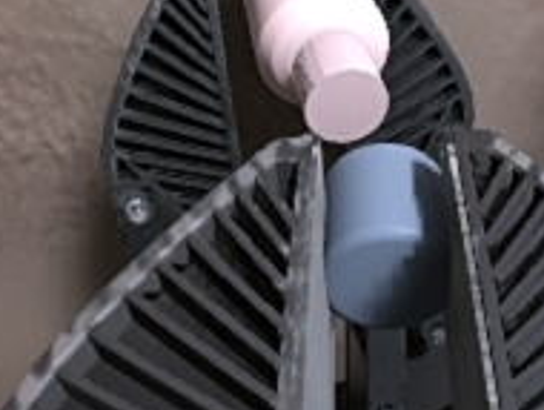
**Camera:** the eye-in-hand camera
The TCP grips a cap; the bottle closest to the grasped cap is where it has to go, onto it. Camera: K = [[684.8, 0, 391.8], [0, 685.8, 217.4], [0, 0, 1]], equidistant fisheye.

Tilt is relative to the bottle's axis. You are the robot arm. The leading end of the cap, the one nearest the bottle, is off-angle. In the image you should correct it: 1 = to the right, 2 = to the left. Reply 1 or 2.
2

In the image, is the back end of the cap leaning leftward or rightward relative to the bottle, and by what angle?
Leftward, 11.9°

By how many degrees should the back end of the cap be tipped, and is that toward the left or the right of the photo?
11.9°, toward the right.

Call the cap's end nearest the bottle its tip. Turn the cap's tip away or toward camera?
toward

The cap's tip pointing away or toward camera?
away

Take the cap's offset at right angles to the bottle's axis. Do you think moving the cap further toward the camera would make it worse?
No

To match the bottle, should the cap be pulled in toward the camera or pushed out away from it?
Pulled in
